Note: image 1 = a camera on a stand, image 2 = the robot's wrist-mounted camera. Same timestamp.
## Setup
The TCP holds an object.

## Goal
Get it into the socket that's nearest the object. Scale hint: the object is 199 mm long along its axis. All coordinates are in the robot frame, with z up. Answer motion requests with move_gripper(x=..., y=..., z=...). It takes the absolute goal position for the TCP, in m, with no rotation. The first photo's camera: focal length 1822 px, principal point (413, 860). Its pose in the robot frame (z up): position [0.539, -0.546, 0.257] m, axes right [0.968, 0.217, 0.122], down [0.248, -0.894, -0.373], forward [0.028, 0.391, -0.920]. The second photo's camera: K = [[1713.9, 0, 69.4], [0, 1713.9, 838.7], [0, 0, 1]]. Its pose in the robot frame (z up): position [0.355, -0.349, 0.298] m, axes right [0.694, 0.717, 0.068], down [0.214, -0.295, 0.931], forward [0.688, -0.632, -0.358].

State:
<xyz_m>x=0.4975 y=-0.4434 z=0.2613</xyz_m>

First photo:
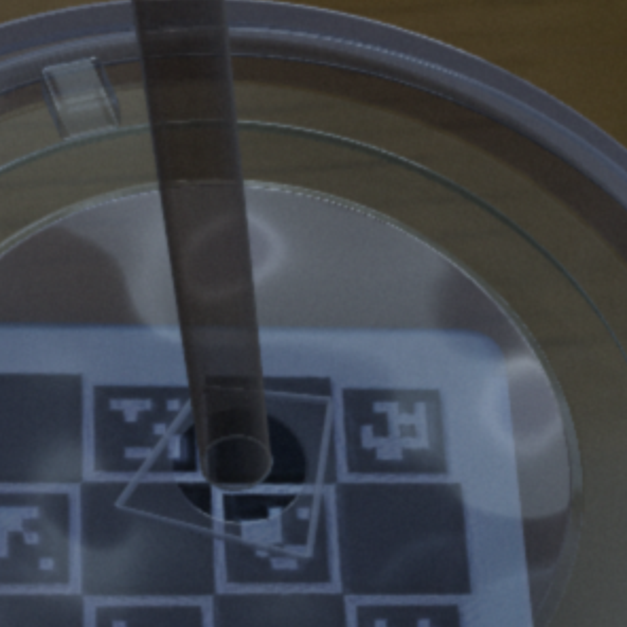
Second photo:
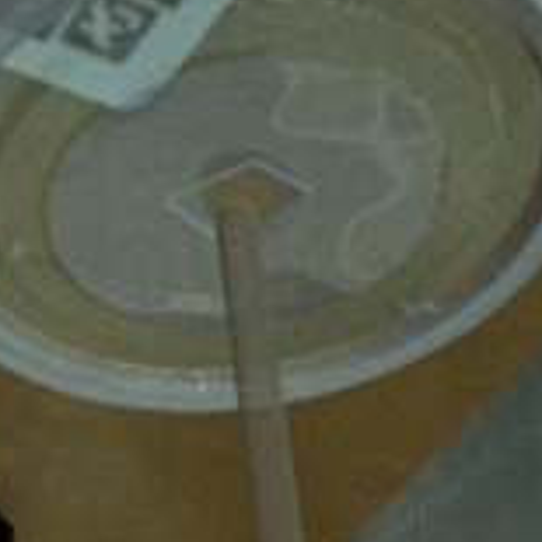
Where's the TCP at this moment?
x=0.4975 y=-0.4434 z=0.2613
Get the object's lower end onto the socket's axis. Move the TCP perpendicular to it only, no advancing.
move_gripper(x=0.4976, y=-0.4436, z=0.2613)
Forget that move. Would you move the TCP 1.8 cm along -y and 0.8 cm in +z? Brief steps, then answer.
Now at x=0.4975 y=-0.4434 z=0.2613
Move by x=0.0000 y=-0.0180 z=0.0080
x: 0.4975 + 0.0000 = 0.4975
y: -0.4434 - 0.0180 = -0.4614
z: 0.2613 + 0.0080 = 0.2693
=> move_gripper(x=0.4975, y=-0.4614, z=0.2693)
